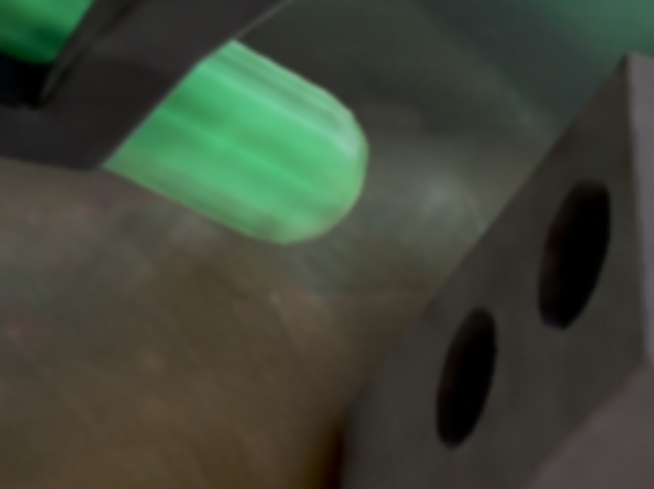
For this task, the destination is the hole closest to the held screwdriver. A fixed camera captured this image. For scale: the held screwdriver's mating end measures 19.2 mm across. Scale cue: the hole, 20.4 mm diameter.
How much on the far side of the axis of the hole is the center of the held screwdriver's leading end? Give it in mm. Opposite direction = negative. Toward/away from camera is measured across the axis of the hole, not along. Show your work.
Leading end at (346, 193), hole at (573, 253)
Gap along the axis ≈ 30.5 mm
Pushed straight in, it lands at (570, 254)
Its miss has a component of 2.3 px further from the camera
Scale that way ≈ 2.99 px/mm
Offset = 2.3 / 2.99 = 0.8 mm
Final answer: 0.8
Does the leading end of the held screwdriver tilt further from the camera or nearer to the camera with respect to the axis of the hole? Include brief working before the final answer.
If it were straight, the held screwdriver would be seen about 75° from end-on
It's seen about 64° from end-on
Its rear end leans 75 - 64 = 11° nearer to the camera, so its leading end points further from the camera
Final answer: Further
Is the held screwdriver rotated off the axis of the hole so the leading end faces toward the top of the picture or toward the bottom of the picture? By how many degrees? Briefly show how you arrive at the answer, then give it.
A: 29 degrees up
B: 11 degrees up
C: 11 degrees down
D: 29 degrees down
Leading end at (346, 193)
30 mm back along its center line: (126, 80)
If it were straight, that would be at (96, 124)
The difference has a component of 49.5 px toward the top of the picture
At about 8.87 px/mm, that's 49.5 / 8.87 = 5.6 mm
Its rear end leans asin(5.6 / 30) = 11° that way, so its leading end points toward the bottom of the picture
Final answer: C
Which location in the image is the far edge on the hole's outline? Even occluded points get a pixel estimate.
(544, 245)
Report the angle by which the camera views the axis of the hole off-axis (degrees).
67 degrees
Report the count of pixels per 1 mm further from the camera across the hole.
3.0
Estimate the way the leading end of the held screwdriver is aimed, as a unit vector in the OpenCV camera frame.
[0.70, 0.39, 0.60]
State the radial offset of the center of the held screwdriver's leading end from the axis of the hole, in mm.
0.8 mm
